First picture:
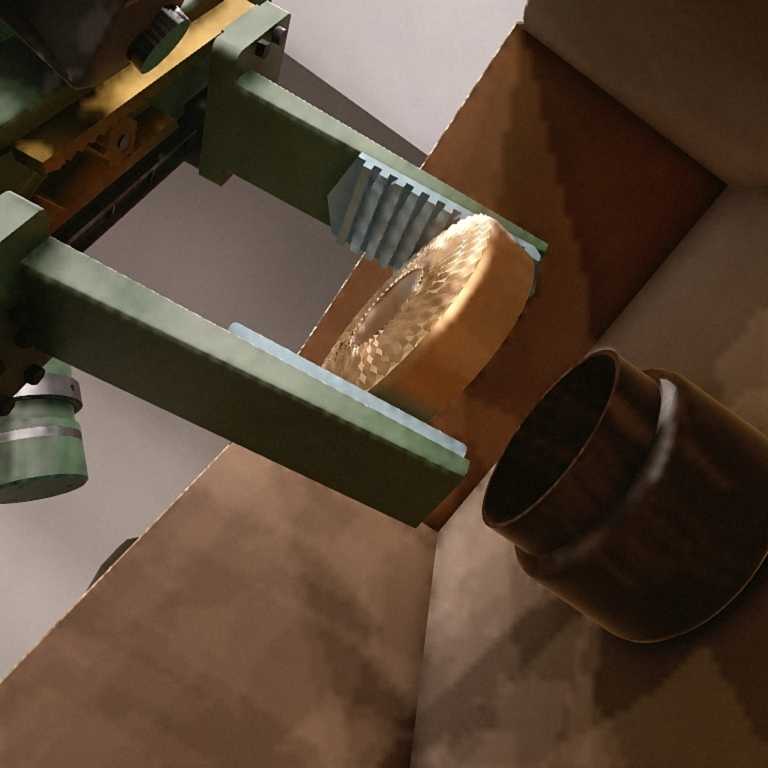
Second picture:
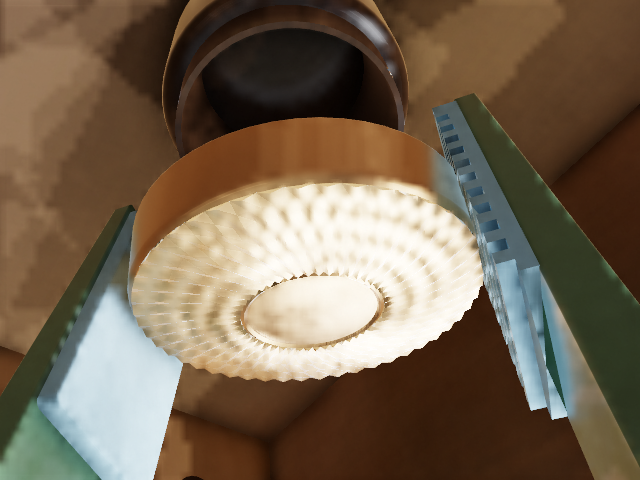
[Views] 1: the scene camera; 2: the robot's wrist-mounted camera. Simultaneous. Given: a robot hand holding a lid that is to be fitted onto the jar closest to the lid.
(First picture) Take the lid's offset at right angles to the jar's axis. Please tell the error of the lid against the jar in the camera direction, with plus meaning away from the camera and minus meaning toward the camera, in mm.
-3 mm

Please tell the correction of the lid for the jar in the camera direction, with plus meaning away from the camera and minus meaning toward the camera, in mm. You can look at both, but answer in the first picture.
+3 mm

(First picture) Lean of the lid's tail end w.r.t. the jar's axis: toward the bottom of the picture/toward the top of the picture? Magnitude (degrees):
up, 7°

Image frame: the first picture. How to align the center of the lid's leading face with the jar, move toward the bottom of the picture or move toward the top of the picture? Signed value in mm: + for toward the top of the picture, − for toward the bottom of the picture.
-2

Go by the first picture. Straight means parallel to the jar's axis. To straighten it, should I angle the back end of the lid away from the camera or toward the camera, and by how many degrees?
Away from the camera, 13 degrees

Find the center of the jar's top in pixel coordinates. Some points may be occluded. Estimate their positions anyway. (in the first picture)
(545, 436)

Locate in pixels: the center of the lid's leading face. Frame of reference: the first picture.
(433, 350)

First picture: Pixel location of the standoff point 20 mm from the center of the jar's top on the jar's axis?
(471, 385)

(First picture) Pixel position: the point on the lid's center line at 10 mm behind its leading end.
(399, 319)

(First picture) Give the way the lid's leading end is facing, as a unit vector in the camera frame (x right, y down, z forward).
[0.73, 0.62, 0.29]

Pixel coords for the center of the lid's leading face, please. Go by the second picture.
(304, 243)

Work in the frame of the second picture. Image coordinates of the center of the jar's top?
(291, 136)

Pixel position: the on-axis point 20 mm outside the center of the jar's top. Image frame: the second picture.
(298, 189)

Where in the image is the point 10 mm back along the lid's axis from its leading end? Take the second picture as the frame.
(310, 293)

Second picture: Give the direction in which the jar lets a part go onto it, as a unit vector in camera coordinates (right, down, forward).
[-0.10, -0.60, 0.79]

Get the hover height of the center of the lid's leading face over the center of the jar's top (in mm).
31 mm

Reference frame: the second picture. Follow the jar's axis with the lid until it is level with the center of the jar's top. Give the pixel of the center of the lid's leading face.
(292, 151)

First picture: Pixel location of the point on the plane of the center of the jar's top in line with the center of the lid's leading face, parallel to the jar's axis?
(553, 433)
